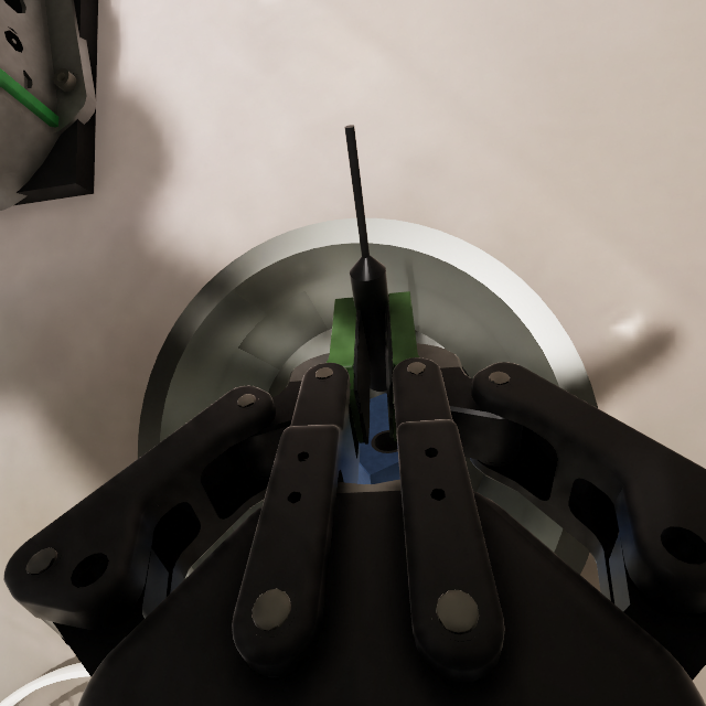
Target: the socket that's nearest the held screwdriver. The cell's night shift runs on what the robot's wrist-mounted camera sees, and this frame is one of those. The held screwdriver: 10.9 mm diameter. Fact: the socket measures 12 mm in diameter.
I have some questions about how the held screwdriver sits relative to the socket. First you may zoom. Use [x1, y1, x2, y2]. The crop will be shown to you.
[250, 260, 480, 490]
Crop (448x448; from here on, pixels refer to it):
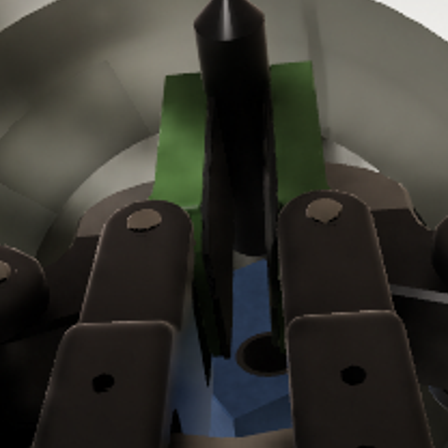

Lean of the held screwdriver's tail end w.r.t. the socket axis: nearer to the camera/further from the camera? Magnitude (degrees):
15° nearer

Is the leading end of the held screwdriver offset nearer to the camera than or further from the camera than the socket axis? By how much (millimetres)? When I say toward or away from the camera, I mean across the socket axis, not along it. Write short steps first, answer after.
Leading end at [257, 245], socket at [271, 353]
Gap along the axis ≈ 26.2 mm
Pushed straight in, it lands at [270, 354]
Its miss has a component of 1.5 px nearer to the camera
Scale that way ≈ 3.07 px/mm
Offset = 1.5 / 3.07 = 0.5 mm
Answer: 0.5 mm nearer

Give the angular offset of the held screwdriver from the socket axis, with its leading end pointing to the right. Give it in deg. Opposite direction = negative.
0

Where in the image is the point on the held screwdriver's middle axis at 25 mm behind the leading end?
[244, 145]

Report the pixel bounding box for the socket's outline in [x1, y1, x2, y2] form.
[242, 335, 300, 372]

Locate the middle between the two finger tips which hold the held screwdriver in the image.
[243, 126]

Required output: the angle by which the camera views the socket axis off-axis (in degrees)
52

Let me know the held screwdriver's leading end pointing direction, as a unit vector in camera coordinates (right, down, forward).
[0.13, 0.74, 0.66]

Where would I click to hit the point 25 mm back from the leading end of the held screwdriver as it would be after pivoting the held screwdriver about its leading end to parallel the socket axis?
[242, 126]
